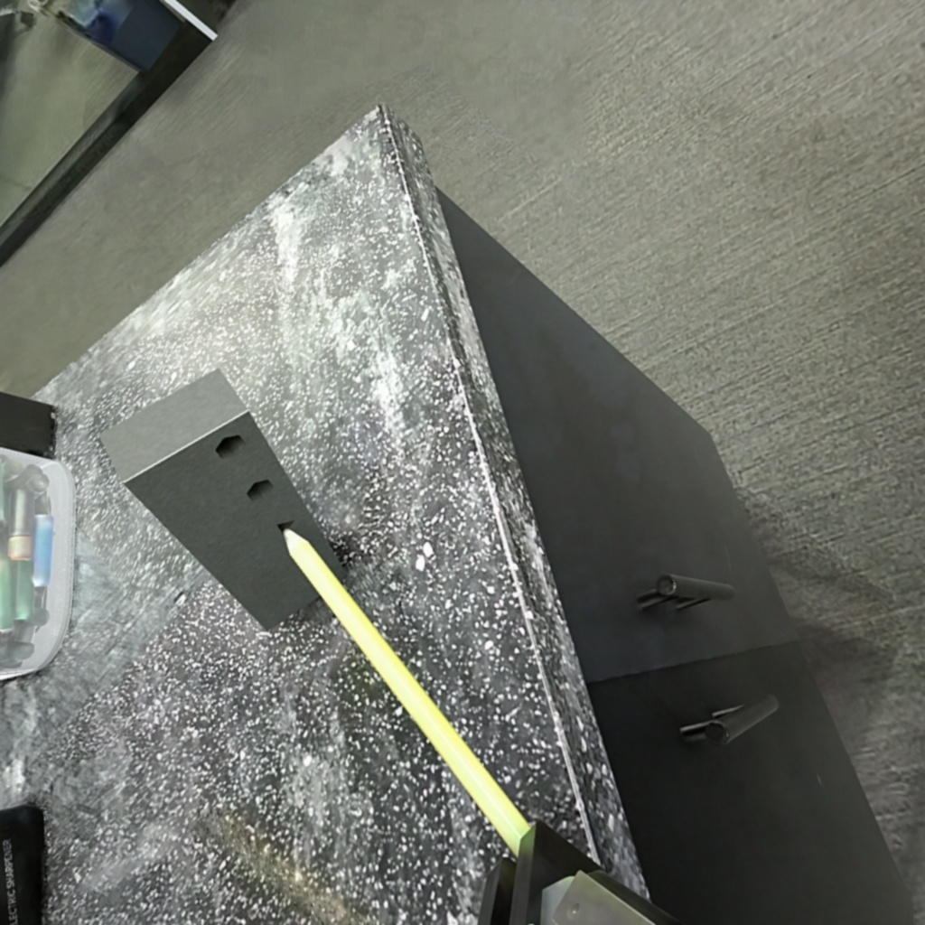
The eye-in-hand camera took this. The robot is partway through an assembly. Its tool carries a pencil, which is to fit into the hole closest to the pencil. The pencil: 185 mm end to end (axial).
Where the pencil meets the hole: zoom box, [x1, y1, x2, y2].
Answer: [190, 450, 370, 630]
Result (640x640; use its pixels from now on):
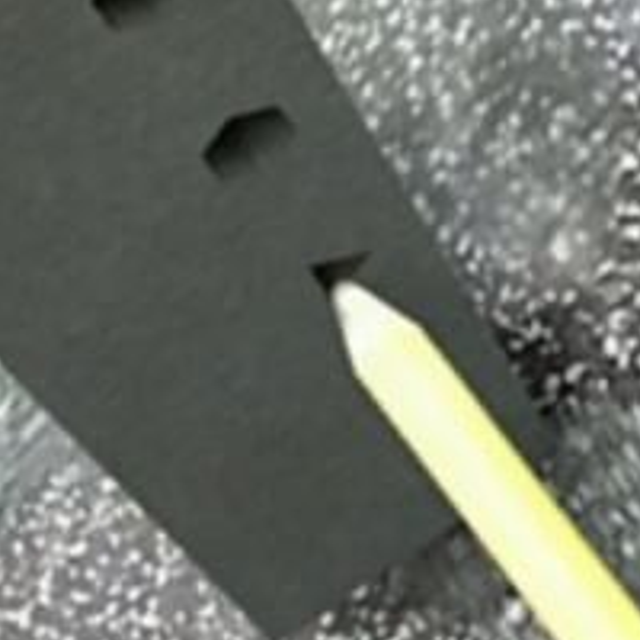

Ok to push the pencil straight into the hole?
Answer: Not yet. Swing the pencil's tail end 3 degrees to the left, pivoting on its leading end. Shift the pencil 2.1 mm nearer to the camera. Then guide it straight in.
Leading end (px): (340, 287)
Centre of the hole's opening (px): (249, 144)
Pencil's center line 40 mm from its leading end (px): (551, 564)
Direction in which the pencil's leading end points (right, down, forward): [-0.62, -0.59, 0.52]
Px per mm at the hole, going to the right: 9.9
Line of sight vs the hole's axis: 50 degrees
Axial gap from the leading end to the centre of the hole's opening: 20.4 mm
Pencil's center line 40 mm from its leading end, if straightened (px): (529, 582)
